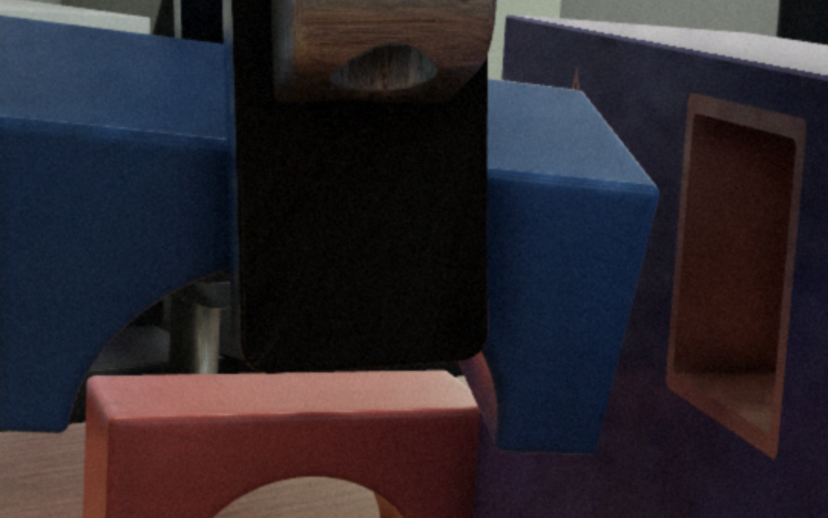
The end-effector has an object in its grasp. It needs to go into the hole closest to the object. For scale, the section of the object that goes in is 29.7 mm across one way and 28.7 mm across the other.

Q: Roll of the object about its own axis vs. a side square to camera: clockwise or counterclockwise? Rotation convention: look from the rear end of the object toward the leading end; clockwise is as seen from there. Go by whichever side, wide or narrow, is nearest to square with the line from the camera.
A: clockwise
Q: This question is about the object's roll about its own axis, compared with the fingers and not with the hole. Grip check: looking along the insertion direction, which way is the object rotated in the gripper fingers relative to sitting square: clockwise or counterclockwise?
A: Clockwise
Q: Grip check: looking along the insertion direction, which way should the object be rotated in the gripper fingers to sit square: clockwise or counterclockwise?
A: Counterclockwise
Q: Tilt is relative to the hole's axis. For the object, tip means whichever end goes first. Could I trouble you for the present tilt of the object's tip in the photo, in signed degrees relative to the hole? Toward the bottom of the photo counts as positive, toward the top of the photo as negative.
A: +4°
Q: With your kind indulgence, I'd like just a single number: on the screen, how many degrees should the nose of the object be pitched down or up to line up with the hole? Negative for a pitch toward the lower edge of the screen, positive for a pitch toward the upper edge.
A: +4°
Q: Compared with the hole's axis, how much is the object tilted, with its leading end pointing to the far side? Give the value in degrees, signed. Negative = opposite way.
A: +2
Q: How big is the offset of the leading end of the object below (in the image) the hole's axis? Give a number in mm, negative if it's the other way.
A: +1
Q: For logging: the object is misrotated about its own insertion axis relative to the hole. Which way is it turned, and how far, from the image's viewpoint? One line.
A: clockwise 15 degrees
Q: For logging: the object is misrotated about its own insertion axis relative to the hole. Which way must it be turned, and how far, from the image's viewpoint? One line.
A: counterclockwise 15 degrees
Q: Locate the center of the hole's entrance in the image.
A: (729, 264)
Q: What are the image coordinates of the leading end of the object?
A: (591, 267)
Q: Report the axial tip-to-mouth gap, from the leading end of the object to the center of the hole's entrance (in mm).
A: 16 mm
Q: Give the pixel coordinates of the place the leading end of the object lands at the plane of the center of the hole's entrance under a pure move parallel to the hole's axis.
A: (729, 270)
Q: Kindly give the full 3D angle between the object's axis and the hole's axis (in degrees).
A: 4 degrees
